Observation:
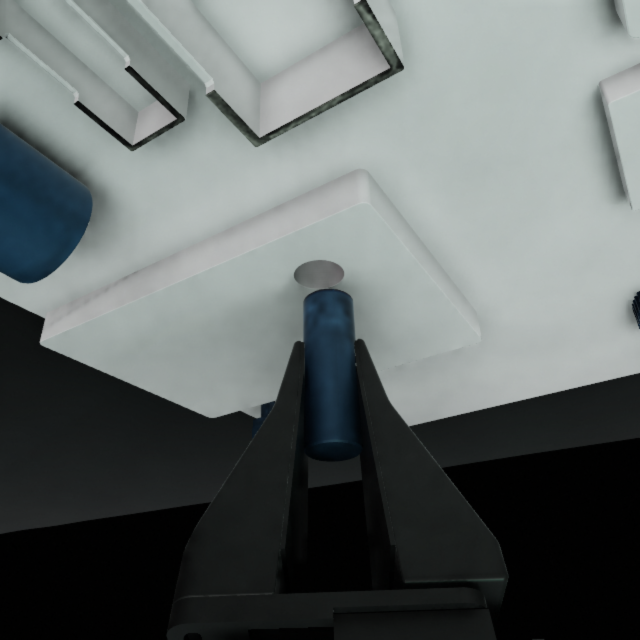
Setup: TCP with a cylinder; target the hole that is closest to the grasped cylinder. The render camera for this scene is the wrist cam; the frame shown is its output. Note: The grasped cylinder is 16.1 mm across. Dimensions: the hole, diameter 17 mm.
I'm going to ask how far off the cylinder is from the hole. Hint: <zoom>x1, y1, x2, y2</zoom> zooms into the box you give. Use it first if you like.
<zoom>140, 110, 510, 480</zoom>
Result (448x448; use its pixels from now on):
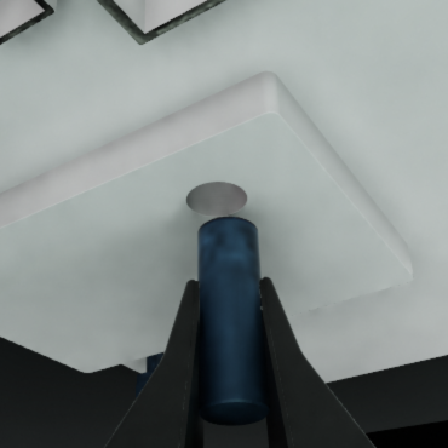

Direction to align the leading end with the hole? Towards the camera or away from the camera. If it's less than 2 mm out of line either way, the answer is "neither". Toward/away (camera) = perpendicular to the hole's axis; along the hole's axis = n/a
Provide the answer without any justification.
away

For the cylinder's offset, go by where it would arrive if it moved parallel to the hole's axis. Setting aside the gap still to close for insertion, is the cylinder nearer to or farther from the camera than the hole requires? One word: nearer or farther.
nearer

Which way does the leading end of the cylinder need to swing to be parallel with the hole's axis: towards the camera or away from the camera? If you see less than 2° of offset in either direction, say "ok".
towards

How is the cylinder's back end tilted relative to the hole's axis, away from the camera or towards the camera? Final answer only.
towards

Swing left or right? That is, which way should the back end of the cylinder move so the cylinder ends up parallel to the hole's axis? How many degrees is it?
1° right

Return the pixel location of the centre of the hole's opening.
x=216, y=200

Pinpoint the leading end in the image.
x=227, y=232

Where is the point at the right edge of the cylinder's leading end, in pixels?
x=258, y=231

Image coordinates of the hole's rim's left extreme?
x=186, y=201

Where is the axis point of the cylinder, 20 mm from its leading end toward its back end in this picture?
x=230, y=299

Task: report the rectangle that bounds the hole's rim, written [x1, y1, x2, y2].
[186, 182, 246, 216]

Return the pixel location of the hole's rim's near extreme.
x=215, y=182

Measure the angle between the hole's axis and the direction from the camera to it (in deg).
55

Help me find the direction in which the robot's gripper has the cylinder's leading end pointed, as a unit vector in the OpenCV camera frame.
[-0.02, -0.84, 0.54]

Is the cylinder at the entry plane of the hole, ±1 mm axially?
no

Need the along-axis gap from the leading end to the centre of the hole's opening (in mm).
15.6

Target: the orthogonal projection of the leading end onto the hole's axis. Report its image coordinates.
x=218, y=247

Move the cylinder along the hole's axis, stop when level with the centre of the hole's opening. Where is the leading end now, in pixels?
x=225, y=184
